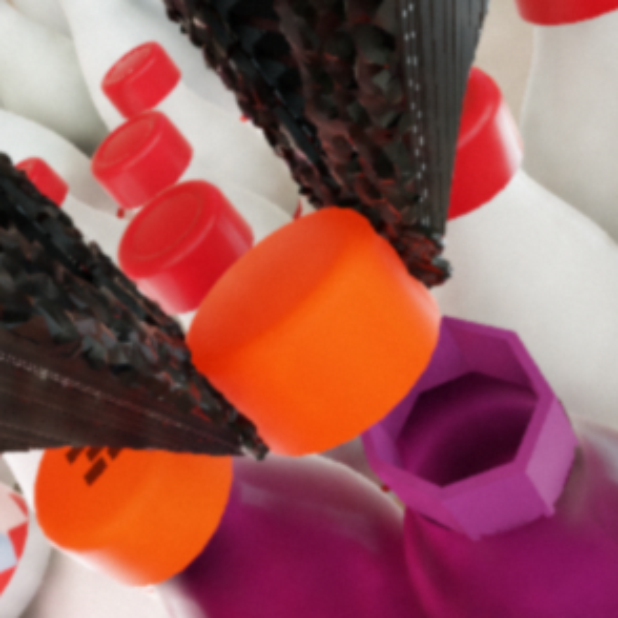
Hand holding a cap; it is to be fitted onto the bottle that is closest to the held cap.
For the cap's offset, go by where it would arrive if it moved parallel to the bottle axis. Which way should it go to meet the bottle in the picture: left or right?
Right
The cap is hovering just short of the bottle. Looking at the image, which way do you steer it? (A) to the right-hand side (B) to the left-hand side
A
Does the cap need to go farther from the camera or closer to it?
Closer to the camera, by 9.6 mm.
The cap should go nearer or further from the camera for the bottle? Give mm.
Nearer, 9.6 mm.
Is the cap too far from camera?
Yes
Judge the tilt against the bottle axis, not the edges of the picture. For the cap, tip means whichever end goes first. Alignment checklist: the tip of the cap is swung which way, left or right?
right
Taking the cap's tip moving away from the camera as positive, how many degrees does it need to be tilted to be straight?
18°
